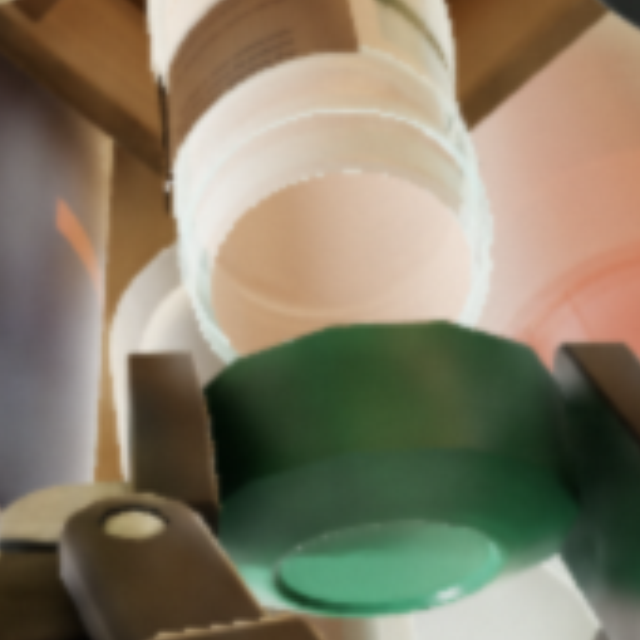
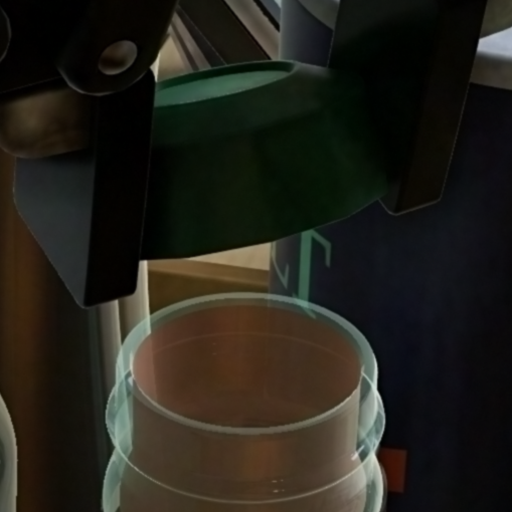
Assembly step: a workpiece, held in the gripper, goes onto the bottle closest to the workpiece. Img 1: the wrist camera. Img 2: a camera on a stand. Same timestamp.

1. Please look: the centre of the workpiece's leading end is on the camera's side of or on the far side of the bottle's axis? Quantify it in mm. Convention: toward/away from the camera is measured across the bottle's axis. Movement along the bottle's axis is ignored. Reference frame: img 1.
Far side, 3.0 mm
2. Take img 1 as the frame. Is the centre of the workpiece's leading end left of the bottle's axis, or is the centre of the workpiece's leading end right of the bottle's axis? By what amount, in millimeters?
Right, 0.2 mm
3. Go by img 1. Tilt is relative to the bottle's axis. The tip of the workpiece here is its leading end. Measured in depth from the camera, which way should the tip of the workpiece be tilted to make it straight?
Away from the camera
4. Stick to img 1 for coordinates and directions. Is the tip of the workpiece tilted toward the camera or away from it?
toward
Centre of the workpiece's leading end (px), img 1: (364, 422)
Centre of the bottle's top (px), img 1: (340, 289)
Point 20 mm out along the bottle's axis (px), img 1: (357, 394)
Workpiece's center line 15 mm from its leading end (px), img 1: (381, 549)
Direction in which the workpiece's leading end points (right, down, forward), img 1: [-0.02, -0.87, 0.49]
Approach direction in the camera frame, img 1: [0.05, -0.63, 0.77]
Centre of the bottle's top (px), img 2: (247, 359)
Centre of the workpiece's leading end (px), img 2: (235, 214)
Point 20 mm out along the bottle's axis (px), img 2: (251, 230)
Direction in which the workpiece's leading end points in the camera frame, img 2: [0.18, 0.96, 0.22]
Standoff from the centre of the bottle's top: 21.2 mm
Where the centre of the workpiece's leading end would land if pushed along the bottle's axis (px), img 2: (231, 350)
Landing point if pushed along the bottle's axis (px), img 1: (346, 309)
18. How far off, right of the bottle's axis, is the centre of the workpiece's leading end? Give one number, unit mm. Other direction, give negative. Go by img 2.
-2.2
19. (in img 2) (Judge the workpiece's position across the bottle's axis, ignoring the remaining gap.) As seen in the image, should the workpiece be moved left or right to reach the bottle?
Right
